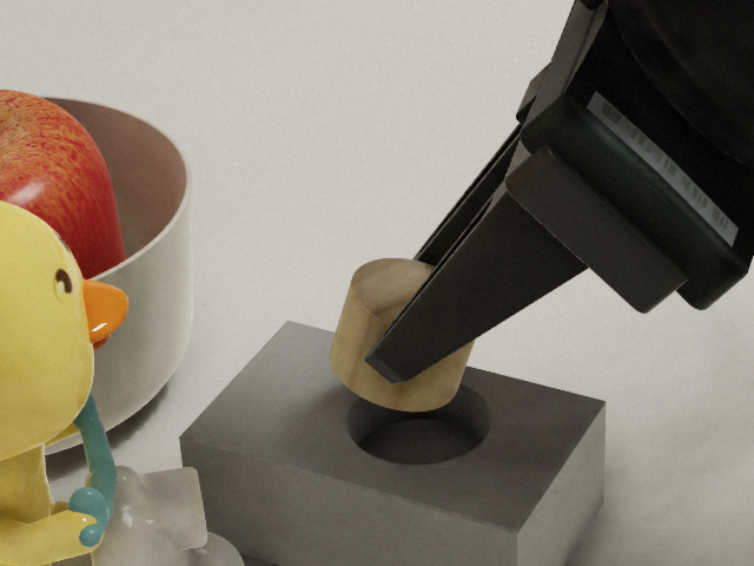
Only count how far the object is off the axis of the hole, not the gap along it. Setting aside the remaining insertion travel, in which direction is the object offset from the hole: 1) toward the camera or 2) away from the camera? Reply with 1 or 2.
2
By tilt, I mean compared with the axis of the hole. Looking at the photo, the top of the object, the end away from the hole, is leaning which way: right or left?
right
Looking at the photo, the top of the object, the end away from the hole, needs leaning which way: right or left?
left
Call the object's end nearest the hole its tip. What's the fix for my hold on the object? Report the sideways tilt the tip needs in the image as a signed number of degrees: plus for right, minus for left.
17°
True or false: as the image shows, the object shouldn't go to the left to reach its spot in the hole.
True
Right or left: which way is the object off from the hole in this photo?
It's off to the left.
